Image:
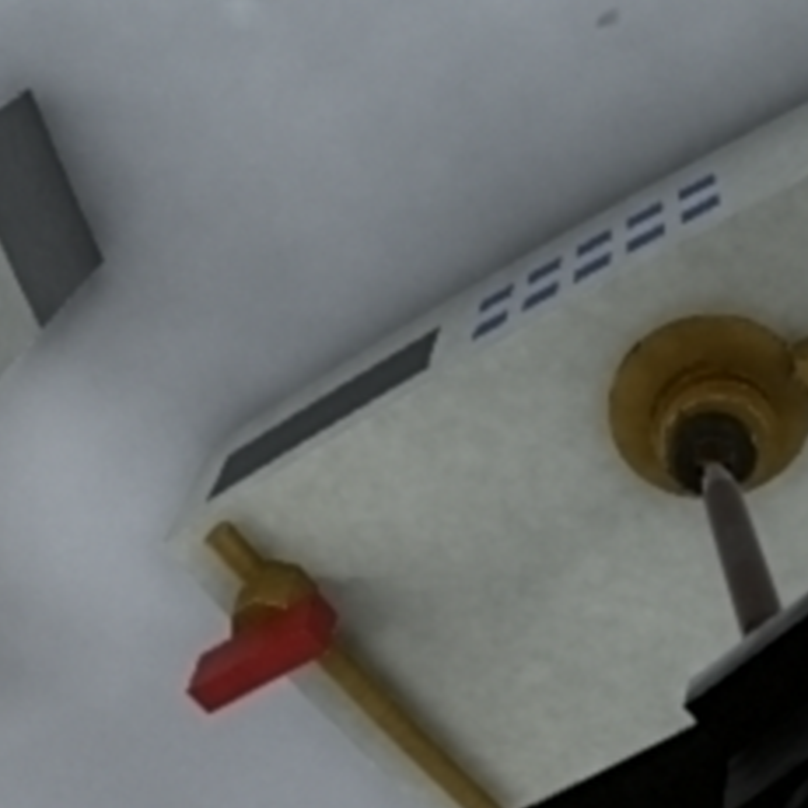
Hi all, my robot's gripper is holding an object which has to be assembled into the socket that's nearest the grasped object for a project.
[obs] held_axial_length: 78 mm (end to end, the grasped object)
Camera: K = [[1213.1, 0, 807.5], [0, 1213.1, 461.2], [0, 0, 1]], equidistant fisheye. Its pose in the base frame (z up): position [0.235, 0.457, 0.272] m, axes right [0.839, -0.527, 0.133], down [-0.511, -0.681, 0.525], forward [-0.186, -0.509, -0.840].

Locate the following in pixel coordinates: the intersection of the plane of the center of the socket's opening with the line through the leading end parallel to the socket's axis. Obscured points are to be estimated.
[713, 464]
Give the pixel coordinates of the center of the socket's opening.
[713, 462]
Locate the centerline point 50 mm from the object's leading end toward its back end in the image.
[757, 608]
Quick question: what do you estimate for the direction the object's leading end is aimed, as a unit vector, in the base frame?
[-0.11, -0.04, -0.99]
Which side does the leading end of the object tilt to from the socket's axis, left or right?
Left
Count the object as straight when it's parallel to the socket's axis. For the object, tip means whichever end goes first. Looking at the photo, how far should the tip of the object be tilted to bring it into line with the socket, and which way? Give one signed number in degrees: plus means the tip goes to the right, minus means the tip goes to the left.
5°
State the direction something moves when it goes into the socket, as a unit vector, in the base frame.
[0.00, 0.00, -1.00]
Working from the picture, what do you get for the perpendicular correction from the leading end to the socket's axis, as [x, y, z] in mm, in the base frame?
[0.2, 0.5, 0.0]
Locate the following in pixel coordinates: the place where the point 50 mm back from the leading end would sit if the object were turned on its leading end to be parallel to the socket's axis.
[735, 634]
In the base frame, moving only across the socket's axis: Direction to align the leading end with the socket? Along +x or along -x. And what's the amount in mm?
0 mm
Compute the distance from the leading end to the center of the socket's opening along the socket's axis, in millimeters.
2 mm
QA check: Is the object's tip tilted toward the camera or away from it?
The tip is tilted 5° away from the camera.
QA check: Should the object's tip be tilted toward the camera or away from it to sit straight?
The tip should be tilted 5° toward the camera.
